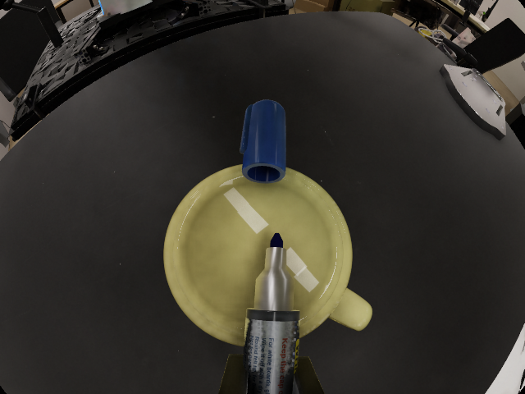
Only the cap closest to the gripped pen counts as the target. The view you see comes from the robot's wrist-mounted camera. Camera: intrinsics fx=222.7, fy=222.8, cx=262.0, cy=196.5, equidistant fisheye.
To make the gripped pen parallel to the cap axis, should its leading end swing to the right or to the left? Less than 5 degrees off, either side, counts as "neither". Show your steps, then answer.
Leading end at (277, 232)
50 mm back along its center line: (269, 372)
If it were straight, that would be at (270, 369)
The difference has a component of 0.7 px to the left
At about 2.98 px/mm, that's 0.7 / 2.98 = 0.2 mm
Its rear end leans asin(0.2 / 50) = 0° that way
=> neither
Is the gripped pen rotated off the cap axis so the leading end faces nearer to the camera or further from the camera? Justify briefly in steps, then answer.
Leading end at (277, 232)
50 mm back along its center line: (269, 372)
If it were straight, that would be at (270, 369)
The difference has a component of 4.2 px nearer to the camera
At about 1.03 px/mm, that's 4.2 / 1.03 = 4.1 mm
Its rear end leans asin(4.1 / 50) = 5° that way, so its leading end points further from the camera
=> Further
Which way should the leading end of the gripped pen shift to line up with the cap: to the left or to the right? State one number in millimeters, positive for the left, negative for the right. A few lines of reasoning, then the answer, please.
Leading end at (277, 232), cap at (263, 174)
Gap along the axis ≈ 23.4 mm
Pushed straight in, it lands at (278, 174)
Its miss has a component of 15.2 px to the right
Scale that way ≈ 2.51 px/mm
Offset = 15.2 / 2.51 = 6.1 mm
=> 6.1
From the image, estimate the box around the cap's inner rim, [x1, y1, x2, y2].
[247, 165, 280, 181]
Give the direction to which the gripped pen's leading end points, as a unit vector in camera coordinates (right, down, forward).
[0.06, -0.89, 0.45]
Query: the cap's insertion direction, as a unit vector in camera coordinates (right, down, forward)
[0.05, -0.92, 0.38]
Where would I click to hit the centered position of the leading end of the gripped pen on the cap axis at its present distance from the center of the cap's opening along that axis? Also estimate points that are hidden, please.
(260, 231)
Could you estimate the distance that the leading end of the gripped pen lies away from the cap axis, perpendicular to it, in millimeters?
6.1
